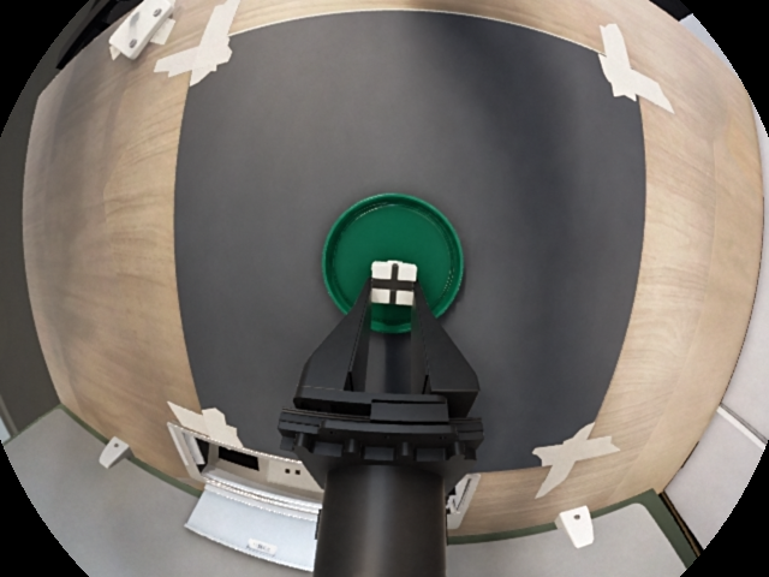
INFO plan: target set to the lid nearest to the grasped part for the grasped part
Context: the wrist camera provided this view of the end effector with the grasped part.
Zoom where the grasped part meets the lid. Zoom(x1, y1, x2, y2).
zoom(210, 130, 530, 450)
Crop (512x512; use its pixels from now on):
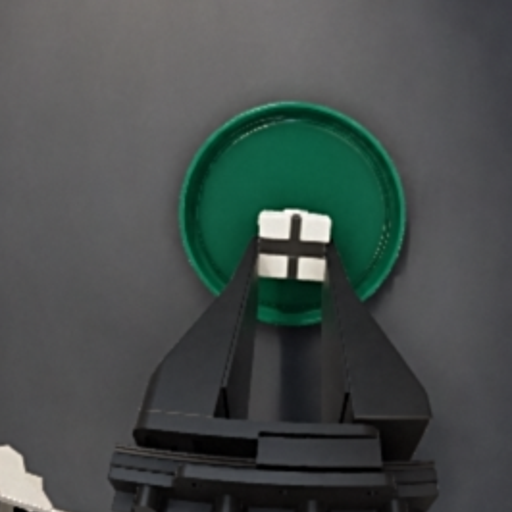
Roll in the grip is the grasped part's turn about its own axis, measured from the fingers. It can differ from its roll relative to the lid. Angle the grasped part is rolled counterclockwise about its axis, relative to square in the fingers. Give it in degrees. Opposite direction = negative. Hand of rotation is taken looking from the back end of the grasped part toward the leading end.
-2
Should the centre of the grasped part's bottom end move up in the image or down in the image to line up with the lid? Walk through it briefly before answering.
Leading end at (290, 241), lid at (291, 218)
Gap along the axis ≈ 7.5 mm
Pushed straight in, it lands at (290, 237)
Its miss has a component of 19.6 px down in the image
Scale that way ≈ 2.48 px/mm
Offset = 19.6 / 2.48 = 7.9 mm
Answer: up
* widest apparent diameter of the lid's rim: 216 px
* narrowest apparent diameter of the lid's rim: 213 px
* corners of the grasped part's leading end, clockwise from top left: (261, 210), (322, 214), (317, 271), (258, 267)
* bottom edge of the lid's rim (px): (290, 321)
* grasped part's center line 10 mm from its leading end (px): (289, 246)
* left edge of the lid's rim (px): (183, 217)
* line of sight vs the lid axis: 8 degrees
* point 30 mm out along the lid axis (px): (287, 230)
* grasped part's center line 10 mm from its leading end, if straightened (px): (288, 246)
